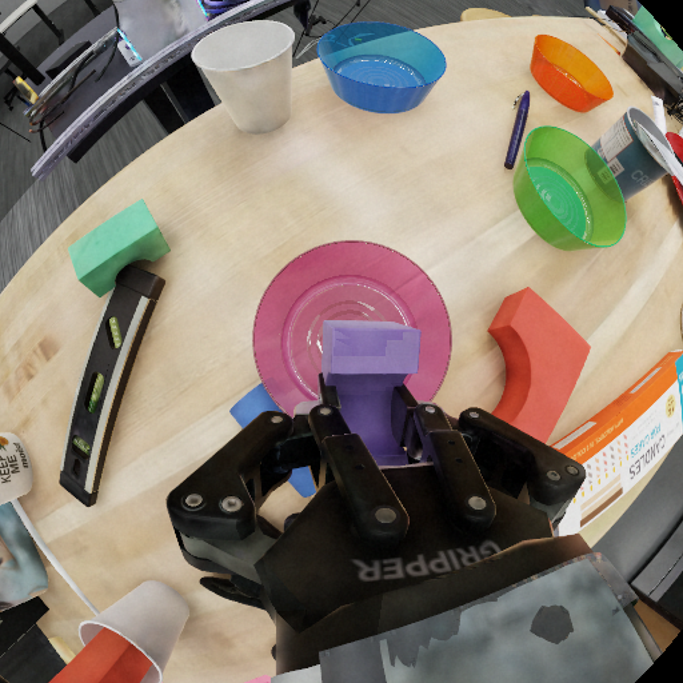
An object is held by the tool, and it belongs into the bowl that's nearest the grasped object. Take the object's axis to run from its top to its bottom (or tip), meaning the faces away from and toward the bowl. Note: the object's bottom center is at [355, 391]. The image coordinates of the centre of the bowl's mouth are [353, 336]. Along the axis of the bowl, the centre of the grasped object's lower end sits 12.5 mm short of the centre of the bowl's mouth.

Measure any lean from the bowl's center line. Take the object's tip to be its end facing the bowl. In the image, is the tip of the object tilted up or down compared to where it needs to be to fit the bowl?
up
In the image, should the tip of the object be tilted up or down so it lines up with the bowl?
down
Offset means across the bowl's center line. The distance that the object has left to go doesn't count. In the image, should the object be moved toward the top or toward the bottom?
Top
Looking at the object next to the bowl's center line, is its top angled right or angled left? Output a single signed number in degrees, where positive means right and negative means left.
8
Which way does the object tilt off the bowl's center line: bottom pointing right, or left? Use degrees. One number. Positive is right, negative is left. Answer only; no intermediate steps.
-8
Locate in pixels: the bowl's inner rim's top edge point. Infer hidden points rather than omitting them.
[351, 241]
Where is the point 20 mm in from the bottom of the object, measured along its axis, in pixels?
[363, 403]
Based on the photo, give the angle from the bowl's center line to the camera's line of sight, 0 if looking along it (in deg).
7
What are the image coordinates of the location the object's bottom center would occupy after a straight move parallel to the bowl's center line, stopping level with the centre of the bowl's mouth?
[354, 389]
